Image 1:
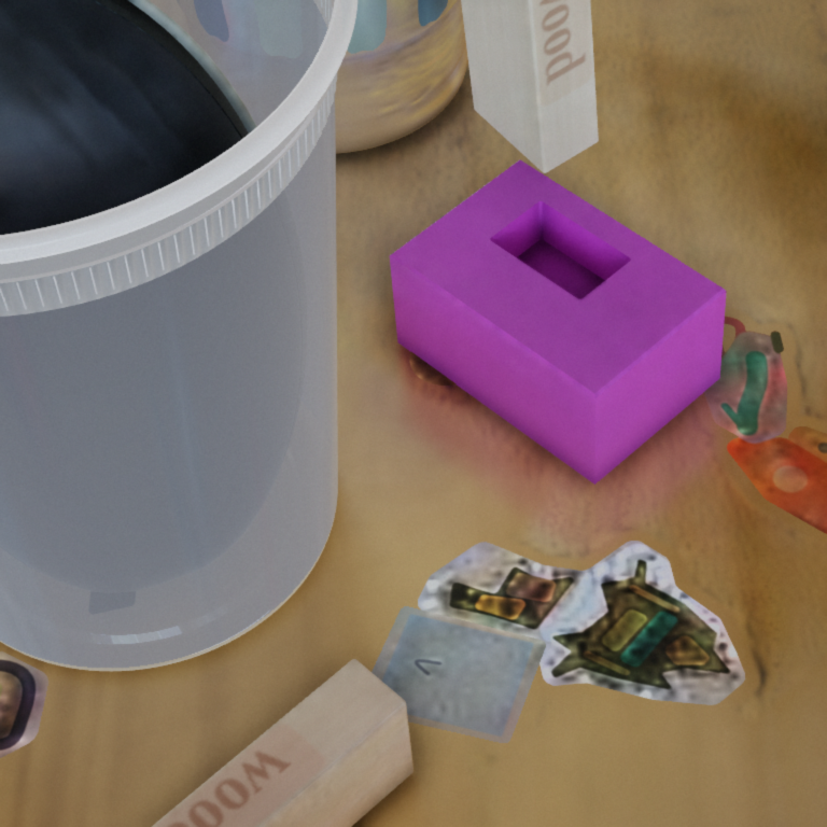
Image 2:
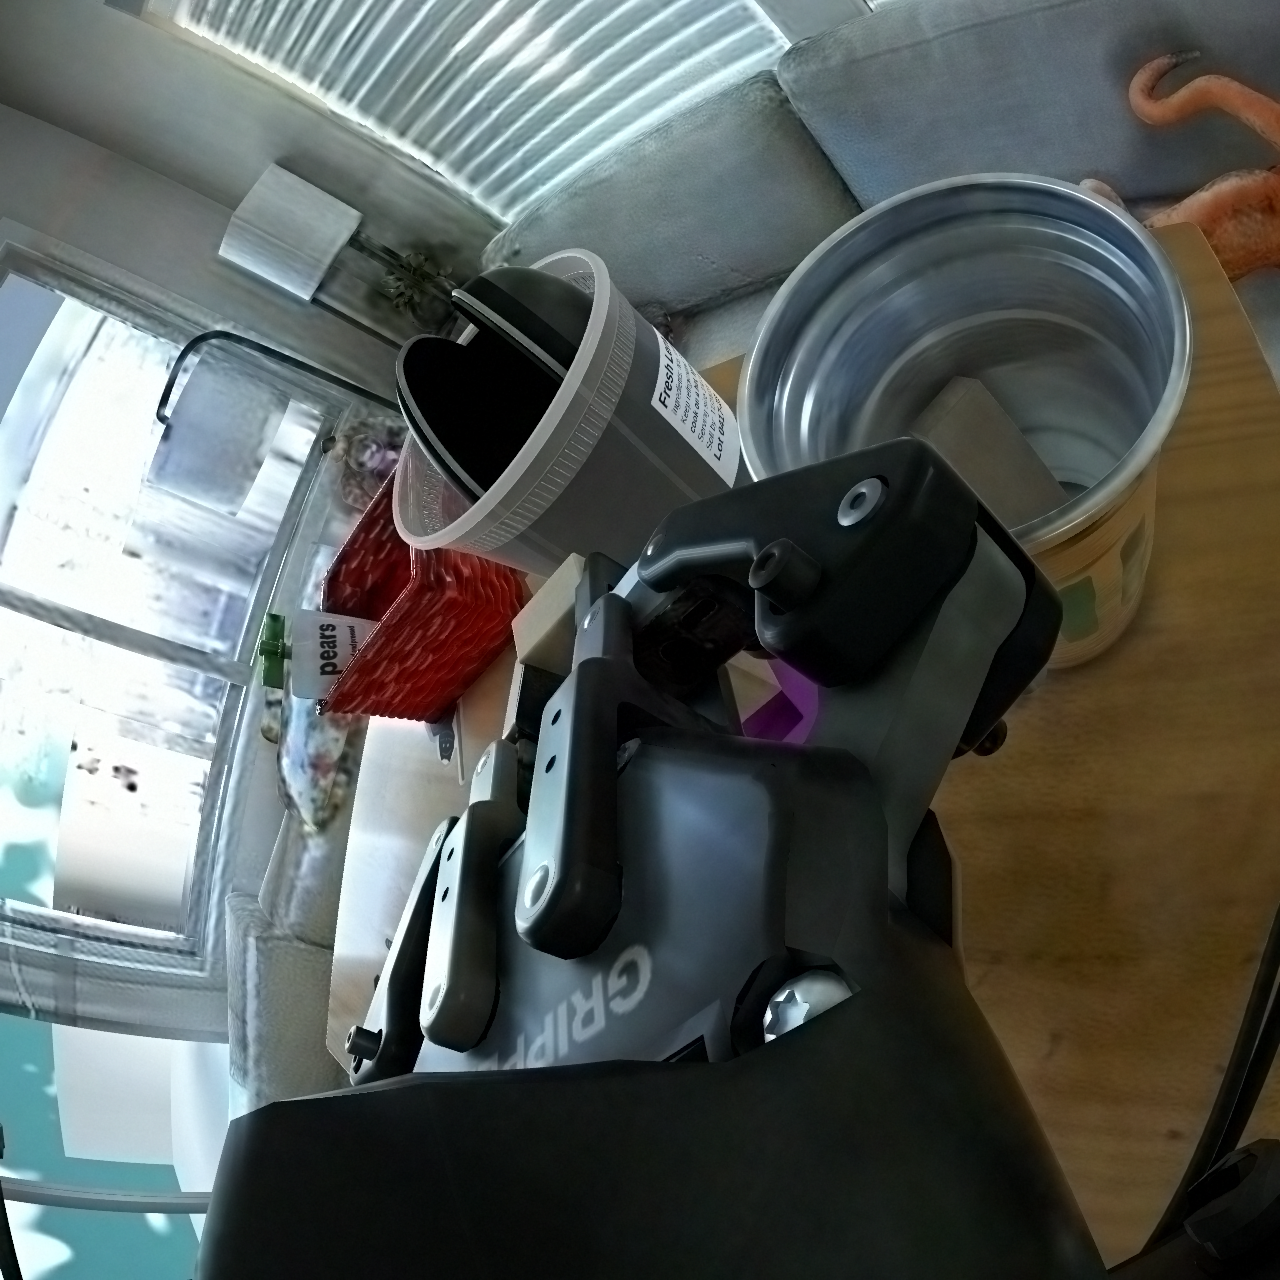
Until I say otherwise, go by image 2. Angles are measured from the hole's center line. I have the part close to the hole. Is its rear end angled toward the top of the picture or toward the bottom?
Top

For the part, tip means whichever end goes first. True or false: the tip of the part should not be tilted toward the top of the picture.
False

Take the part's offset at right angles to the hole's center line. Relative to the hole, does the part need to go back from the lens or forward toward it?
Back from the lens, 7 mm.

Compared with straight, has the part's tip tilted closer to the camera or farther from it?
Closer to the camera.

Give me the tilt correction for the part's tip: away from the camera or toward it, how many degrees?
Away from the camera, 4°

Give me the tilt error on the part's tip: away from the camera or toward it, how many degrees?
Toward the camera, 4°

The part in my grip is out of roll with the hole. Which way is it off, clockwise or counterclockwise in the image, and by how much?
Clockwise, by 10°.

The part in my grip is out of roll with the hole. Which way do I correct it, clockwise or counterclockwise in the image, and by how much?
Counterclockwise, by 10°.

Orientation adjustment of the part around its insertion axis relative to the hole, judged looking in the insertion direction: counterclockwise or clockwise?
counterclockwise

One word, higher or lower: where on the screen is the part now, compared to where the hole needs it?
higher

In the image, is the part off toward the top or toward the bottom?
Top
